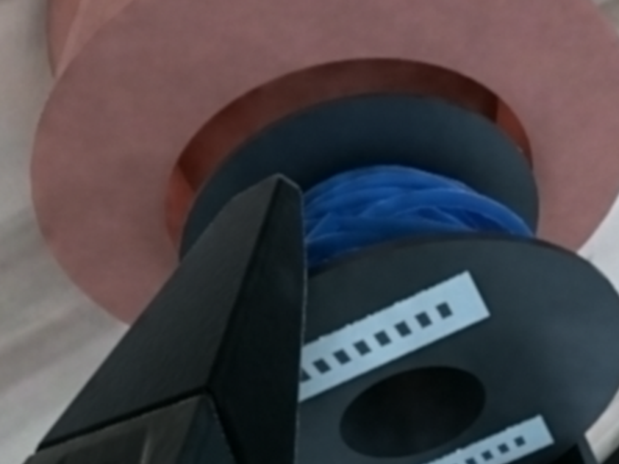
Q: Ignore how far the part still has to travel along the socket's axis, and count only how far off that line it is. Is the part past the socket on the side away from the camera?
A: Yes

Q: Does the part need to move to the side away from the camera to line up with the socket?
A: No

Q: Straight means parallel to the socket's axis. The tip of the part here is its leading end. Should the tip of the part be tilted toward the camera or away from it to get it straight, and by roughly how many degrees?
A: Toward the camera, 7°

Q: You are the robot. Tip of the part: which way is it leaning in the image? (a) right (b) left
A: b
